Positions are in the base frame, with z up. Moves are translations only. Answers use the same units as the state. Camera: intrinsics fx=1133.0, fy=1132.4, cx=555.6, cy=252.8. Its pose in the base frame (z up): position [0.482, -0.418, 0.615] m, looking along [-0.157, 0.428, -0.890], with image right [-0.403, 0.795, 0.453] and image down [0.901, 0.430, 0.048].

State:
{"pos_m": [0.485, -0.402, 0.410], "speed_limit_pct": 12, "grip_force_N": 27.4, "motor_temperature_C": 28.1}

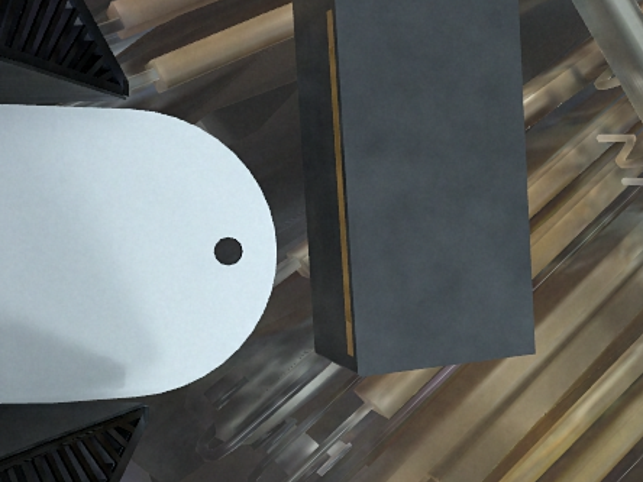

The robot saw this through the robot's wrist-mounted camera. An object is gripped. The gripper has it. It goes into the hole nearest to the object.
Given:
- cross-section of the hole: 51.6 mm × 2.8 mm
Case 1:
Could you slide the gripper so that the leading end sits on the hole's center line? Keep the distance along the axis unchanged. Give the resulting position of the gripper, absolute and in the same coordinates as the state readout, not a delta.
[0.475, -0.408, 0.412]
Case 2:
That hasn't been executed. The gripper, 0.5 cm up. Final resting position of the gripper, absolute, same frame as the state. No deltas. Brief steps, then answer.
Now at [0.485, -0.402, 0.410]
Move by [0.000, 0.000, 0.005]
x: 0.485 + 0.000 = 0.485
y: -0.402 + 0.000 = -0.402
z: 0.410 + 0.005 = 0.415
Answer: [0.485, -0.402, 0.415]
